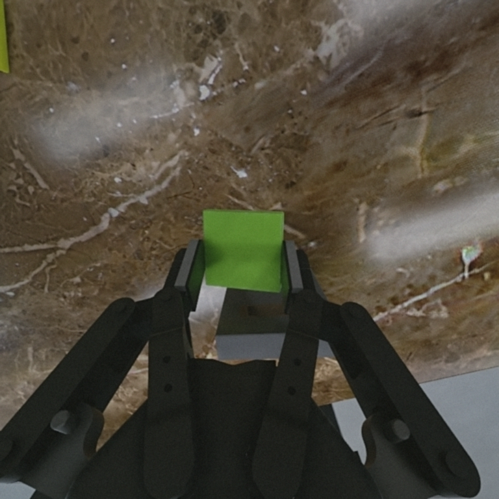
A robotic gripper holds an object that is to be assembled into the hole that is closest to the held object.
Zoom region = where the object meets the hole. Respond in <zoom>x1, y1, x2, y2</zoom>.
<zoom>50, 90, 330, 370</zoom>
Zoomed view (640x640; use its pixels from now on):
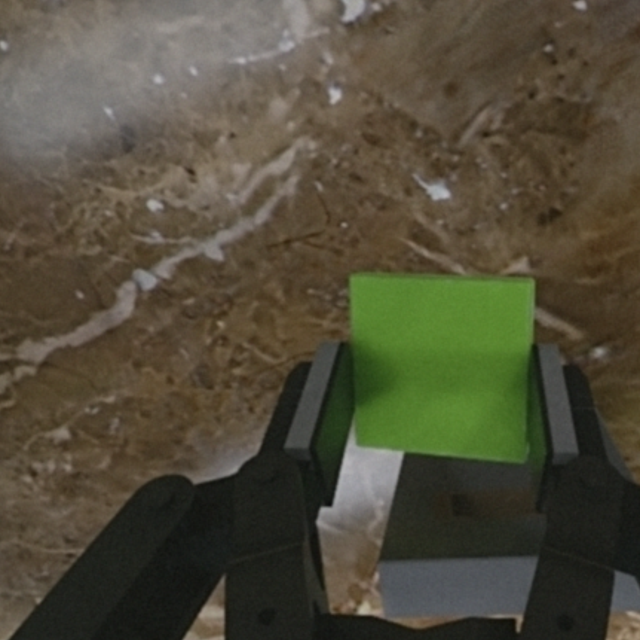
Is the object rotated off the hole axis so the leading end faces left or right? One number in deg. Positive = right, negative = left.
-4
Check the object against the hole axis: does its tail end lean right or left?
Right
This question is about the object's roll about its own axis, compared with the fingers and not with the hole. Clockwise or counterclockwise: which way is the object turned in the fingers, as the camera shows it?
clockwise
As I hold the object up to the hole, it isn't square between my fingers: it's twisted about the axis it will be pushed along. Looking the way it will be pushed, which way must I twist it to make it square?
Counterclockwise
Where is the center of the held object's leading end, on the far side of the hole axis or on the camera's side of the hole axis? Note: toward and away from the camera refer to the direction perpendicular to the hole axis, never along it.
Camera's side
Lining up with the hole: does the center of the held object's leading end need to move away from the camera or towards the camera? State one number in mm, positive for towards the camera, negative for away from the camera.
-9.4
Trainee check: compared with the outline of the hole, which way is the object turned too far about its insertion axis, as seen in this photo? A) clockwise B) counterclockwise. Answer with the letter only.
A
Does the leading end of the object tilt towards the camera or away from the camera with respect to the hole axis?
Towards
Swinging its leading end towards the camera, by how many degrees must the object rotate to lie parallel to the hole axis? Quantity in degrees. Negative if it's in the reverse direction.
-6
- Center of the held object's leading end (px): (441, 449)
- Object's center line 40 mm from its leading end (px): (442, 308)
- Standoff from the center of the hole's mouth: 24.9 mm
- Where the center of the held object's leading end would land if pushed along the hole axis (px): (447, 523)
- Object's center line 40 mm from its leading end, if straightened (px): (430, 311)
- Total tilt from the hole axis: 7°
